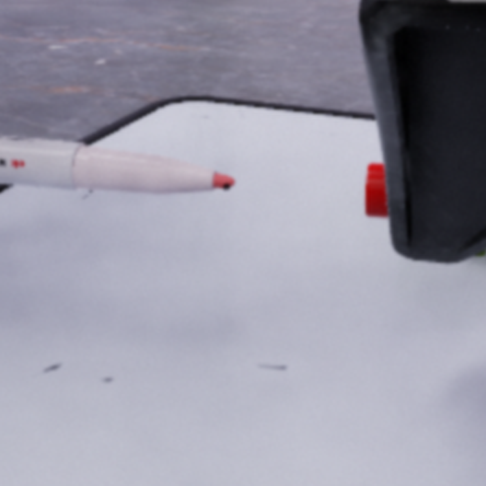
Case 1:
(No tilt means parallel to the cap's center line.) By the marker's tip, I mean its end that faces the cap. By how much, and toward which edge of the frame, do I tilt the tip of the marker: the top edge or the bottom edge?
3° toward the top edge
